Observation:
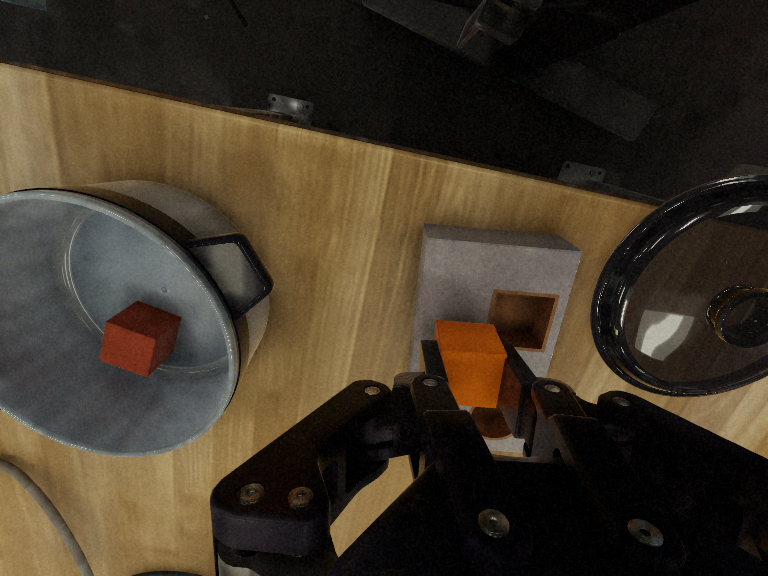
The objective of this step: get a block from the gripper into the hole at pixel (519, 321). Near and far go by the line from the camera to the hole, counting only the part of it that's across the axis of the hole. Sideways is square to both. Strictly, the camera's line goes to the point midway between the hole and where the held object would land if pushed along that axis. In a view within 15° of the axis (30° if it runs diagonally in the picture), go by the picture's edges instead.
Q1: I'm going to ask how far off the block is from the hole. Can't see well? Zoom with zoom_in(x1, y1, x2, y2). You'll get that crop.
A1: zoom_in(380, 220, 640, 480)
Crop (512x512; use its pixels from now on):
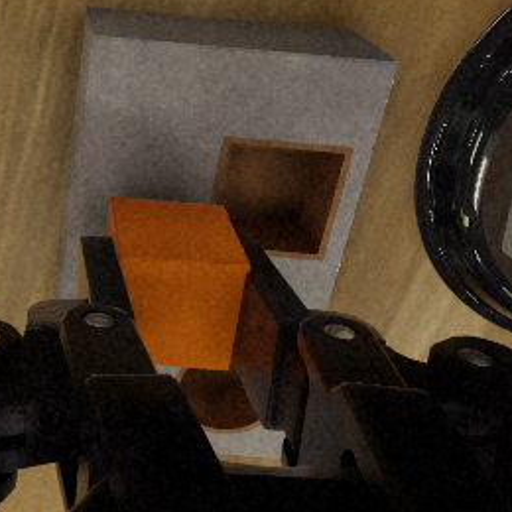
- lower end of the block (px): (159, 249)
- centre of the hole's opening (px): (274, 200)
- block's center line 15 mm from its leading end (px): (168, 285)
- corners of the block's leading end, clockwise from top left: (110, 195), (224, 204), (205, 300), (98, 292)
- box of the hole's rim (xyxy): [208, 143, 345, 254]
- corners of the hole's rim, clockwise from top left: (229, 143), (345, 153), (317, 254), (208, 244)
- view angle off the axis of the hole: 32°
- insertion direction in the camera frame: [0.04, -0.39, 0.92]
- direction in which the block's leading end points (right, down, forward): [0.05, -0.38, 0.92]
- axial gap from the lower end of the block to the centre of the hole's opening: 9.7 mm
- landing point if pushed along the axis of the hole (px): (153, 228)
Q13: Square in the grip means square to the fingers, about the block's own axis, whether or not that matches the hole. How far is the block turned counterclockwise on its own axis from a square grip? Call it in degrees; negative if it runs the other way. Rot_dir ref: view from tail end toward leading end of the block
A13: -2
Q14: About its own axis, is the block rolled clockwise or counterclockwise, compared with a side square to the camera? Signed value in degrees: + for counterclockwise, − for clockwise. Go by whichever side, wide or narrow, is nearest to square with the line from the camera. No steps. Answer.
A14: -20
